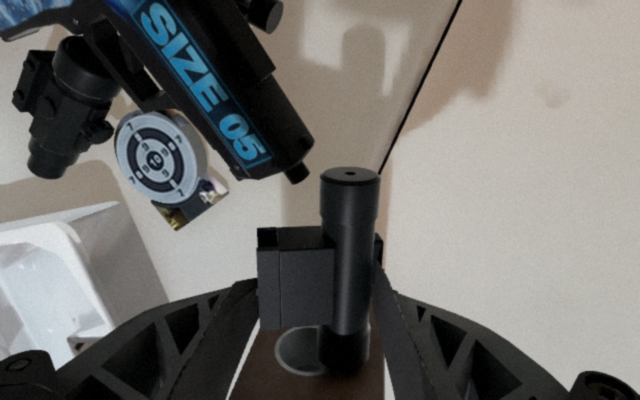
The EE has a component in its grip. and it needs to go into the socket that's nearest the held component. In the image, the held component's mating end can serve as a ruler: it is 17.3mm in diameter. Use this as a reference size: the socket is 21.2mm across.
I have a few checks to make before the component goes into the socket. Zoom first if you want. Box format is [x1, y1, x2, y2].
[220, 110, 510, 400]
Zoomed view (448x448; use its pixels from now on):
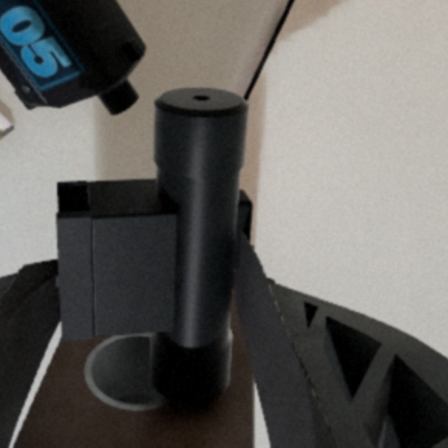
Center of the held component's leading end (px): (189, 378)
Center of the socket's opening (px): (138, 367)
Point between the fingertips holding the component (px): (153, 257)
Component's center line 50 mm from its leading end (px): (198, 168)
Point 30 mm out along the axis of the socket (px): (139, 255)
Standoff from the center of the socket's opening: 0.0014 m
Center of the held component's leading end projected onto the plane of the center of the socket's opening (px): (189, 383)
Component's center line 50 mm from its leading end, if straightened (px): (199, 172)

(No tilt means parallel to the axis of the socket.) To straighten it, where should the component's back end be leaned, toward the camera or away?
It should be leaned toward the camera.

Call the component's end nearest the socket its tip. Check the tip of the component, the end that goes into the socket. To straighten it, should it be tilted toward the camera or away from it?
Away from it

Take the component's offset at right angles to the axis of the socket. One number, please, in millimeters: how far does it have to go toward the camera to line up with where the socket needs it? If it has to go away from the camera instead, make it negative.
-4.1 mm

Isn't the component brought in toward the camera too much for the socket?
Yes
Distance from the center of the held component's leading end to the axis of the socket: 0.0123 m
